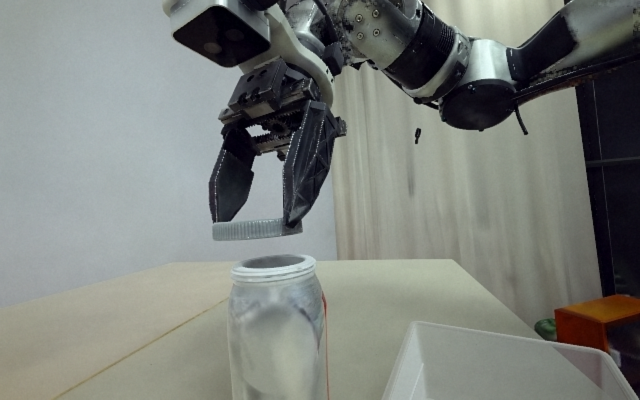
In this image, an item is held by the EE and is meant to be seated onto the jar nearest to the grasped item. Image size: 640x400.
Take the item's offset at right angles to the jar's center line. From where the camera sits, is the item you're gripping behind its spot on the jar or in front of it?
Behind
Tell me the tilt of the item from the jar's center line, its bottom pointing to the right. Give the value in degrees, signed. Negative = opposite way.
0
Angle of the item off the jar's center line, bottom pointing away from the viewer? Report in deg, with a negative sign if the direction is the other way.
-1
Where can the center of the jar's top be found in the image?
(274, 261)
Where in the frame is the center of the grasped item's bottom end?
(259, 235)
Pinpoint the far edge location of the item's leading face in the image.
(260, 233)
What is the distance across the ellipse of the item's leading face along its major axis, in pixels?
91 px
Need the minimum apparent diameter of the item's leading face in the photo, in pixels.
5 px
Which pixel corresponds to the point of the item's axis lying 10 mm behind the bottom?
(258, 218)
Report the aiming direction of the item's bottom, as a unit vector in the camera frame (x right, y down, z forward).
[0.08, 1.00, -0.06]
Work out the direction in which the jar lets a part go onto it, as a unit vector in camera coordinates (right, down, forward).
[0.07, 1.00, -0.04]
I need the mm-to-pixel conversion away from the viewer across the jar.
0.3
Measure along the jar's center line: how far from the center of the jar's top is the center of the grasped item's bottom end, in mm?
13 mm
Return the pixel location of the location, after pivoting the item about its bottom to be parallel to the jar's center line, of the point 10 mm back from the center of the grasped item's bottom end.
(258, 218)
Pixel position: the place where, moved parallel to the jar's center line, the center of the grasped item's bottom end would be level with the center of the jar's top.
(260, 258)
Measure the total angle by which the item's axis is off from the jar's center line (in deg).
1°
